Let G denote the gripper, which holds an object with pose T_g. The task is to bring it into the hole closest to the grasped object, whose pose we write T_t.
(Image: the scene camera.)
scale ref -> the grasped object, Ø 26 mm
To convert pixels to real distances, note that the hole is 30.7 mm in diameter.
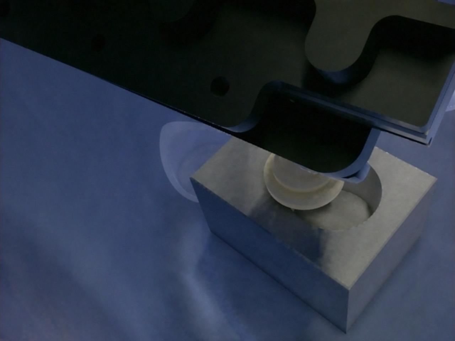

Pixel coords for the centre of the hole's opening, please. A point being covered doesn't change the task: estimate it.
[332, 188]
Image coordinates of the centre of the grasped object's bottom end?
[304, 176]
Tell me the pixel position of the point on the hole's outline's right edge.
[381, 187]
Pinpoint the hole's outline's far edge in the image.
[330, 151]
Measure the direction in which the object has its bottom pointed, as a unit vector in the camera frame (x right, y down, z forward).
[0.17, 0.57, 0.80]
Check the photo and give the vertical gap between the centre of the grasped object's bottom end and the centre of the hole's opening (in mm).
3.6
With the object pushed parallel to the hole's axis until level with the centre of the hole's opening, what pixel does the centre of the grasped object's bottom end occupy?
[304, 182]
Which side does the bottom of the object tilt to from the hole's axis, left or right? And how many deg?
0 degrees
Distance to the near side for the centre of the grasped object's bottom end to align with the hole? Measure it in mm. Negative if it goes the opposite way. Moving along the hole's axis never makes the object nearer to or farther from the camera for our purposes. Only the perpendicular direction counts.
+2.7
